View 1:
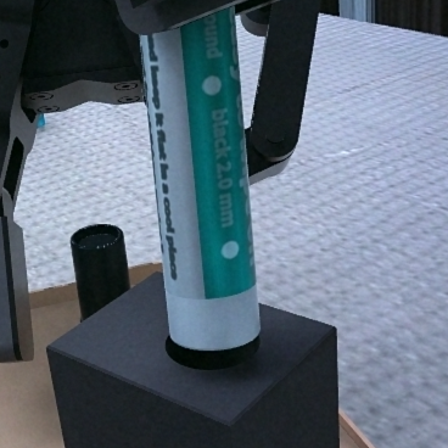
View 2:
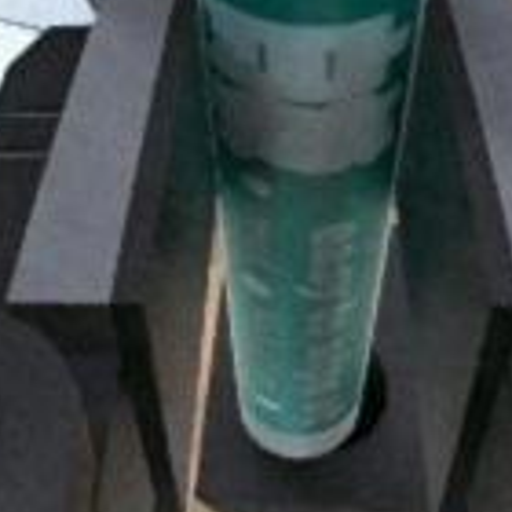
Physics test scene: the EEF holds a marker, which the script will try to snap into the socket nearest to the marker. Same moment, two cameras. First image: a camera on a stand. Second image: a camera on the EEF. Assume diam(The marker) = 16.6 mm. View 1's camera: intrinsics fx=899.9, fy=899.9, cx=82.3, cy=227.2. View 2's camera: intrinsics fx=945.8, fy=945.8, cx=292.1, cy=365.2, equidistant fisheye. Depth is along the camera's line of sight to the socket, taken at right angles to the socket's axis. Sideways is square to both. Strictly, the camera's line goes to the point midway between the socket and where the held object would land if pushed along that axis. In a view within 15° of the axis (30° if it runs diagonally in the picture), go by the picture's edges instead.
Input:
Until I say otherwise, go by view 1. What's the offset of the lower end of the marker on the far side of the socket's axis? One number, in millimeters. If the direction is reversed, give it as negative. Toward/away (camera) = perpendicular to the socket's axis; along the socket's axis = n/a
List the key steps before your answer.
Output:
View 1: bottom at (215, 333), socket at (212, 342)
View 2: bottom at (299, 403), socket at (326, 391)
Let g be the gap along the axis, d the offset away from view 1's camera, and s the offset to the right in view 1
s ≈ 0.7 mm
In view 1 it looks 1.6 mm out along the axis: 0.83 g + 0.55 d = 1.6
In view 2 it looks -4.2 mm across the axis (right is positive): 0.97 d + 0.22 s = -4.2
Solving: g = 4.9 mm, d = -4.5 mm
Answer: -4.5

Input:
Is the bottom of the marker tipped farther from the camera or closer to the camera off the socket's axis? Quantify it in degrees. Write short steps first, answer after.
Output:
If it were straight, the marker would be seen about 57° from end-on
It's seen about 67° from end-on
Its top leans 67 - 57 = 10° farther from the camera, so its bottom points closer to the camera
Answer: Closer, 10°
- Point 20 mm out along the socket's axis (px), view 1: (203, 250)
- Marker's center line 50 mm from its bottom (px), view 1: (190, 61)
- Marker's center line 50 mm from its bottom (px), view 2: (305, 204)
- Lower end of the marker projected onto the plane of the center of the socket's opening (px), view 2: (304, 412)
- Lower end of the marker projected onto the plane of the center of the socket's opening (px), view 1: (217, 355)
